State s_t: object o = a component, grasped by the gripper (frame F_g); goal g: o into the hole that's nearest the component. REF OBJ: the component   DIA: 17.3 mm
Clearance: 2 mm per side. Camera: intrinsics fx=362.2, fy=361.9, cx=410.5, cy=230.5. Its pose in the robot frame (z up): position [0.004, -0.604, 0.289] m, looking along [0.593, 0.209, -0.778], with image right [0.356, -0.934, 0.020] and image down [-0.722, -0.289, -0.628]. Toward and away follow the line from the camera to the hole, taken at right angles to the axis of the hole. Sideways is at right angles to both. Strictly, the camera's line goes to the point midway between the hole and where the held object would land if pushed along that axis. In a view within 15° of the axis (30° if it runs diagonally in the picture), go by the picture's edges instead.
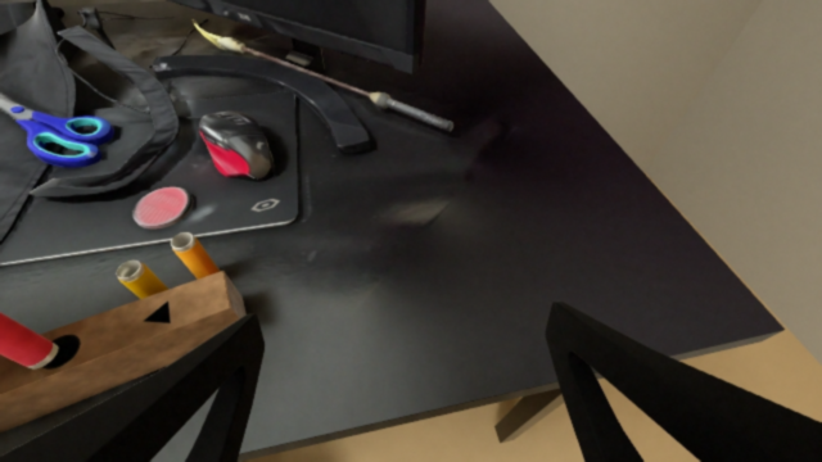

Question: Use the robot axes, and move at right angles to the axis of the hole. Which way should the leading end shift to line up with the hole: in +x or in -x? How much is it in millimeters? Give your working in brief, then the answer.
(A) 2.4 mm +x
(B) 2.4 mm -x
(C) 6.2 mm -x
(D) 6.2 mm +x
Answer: Move down in the image ≈ -6.2 mm, along [-1.00, -0.01, 0.00]
Move away from the camera ≈ -1.3 mm, along [-0.01, 1.00, 0.00]
x: -6.2 × -1.0 + -1.3 × -0.01 = 6.2 mm
=> D
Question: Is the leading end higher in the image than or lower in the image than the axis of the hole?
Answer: lower
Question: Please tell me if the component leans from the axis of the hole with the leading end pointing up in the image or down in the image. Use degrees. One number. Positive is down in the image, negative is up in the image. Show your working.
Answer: Leading end at (44, 356)
20 mm back along its center line: (16, 342)
If it were straight, that would be at (19, 345)
The difference has a component of 1.7 px up in the image
At about 2.2 px/mm, that's 1.7 / 2.2 = 0.8 mm
Its back end leans asin(0.8 / 20) = 2° that way, so its leading end points down in the image
=> 2
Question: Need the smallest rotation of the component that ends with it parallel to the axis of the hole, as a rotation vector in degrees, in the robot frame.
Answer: [12, -2, 0]
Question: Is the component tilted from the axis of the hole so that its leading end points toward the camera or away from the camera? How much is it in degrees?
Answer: toward, 12°
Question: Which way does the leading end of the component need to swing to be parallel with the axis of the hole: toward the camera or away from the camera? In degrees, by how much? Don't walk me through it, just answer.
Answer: away, 12°
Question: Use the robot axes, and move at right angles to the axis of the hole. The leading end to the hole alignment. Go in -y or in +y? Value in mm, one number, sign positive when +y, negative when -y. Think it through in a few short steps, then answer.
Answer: Move down in the image ≈ -6.2 mm, along [-1.00, -0.01, 0.00]
Move away from the camera ≈ -1.3 mm, along [-0.01, 1.00, 0.00]
y: -6.2 × -0.01 + -1.3 × 1.0 = -1.2 mm
=> -1.2
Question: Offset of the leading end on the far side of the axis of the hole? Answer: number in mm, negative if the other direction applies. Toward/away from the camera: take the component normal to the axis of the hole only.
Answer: 1.3
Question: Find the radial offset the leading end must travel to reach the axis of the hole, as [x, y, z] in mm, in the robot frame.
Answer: [6.2, -1.3, 0.0]
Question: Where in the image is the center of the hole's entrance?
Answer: (60, 351)
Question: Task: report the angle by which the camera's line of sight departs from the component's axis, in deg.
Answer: 58°
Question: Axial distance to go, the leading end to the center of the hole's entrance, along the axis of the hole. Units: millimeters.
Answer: 4.5 mm
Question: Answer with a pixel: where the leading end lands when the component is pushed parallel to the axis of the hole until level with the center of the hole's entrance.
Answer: (49, 359)
